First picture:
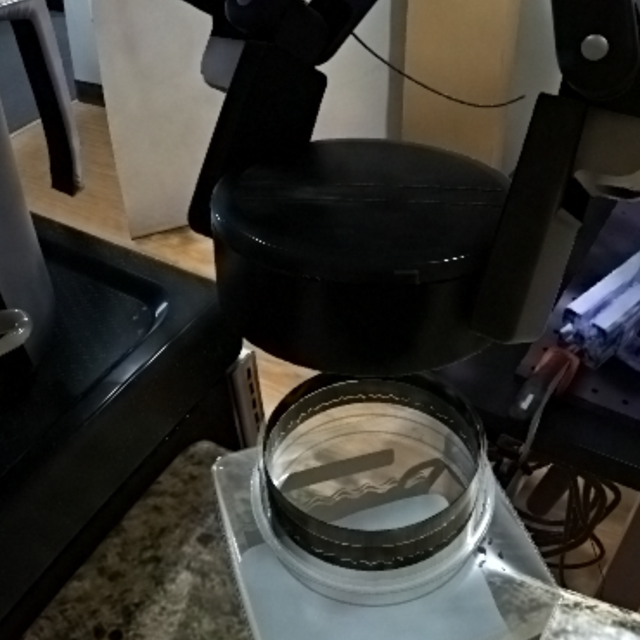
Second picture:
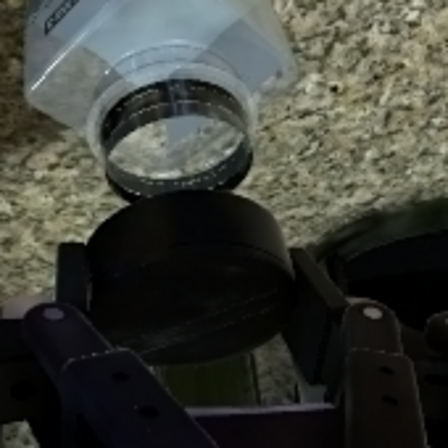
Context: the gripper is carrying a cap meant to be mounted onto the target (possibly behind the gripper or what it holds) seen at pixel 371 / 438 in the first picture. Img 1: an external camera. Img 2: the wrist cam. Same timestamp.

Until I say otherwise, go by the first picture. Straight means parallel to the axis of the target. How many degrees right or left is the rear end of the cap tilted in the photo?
2° right.
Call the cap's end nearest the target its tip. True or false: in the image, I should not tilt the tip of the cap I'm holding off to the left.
True
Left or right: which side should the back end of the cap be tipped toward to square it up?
Left
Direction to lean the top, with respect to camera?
Toward the camera.
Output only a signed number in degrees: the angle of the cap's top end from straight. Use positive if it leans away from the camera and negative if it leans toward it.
6
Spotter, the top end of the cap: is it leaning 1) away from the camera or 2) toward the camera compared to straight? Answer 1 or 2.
1
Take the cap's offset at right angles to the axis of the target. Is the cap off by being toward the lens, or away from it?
Away from the lens, 6.7 mm.
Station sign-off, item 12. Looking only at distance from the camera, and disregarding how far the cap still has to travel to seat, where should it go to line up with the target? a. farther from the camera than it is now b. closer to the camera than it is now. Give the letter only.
b
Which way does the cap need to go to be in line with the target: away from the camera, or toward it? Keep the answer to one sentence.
It needs to go toward the camera.
